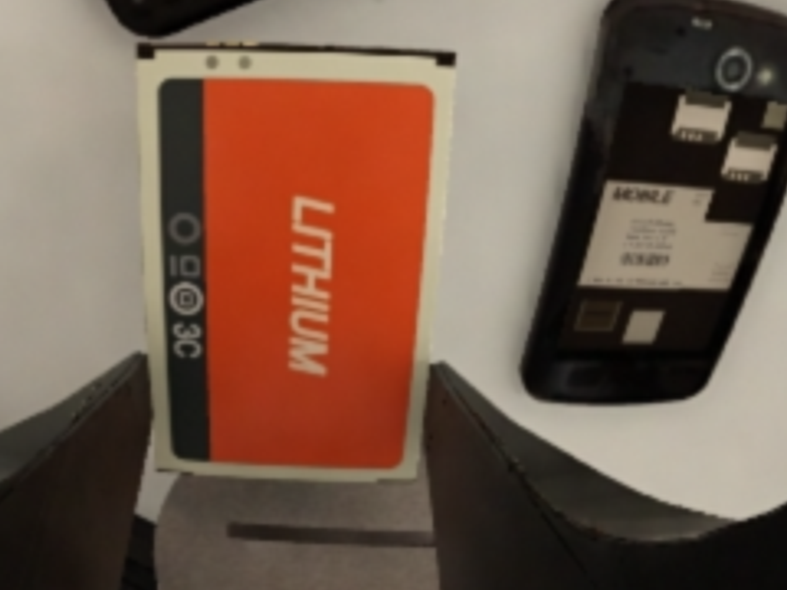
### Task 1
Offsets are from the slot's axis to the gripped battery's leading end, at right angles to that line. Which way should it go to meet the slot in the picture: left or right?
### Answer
Right

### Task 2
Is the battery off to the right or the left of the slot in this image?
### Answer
The left

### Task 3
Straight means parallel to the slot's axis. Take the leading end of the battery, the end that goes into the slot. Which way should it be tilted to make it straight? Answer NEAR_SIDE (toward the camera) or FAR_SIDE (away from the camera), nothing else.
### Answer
FAR_SIDE

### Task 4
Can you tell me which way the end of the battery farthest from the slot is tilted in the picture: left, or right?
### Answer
Left

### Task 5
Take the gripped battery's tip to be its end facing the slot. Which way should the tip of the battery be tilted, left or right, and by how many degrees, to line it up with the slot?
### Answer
Left, 3 degrees

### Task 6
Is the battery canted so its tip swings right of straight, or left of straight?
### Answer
Right
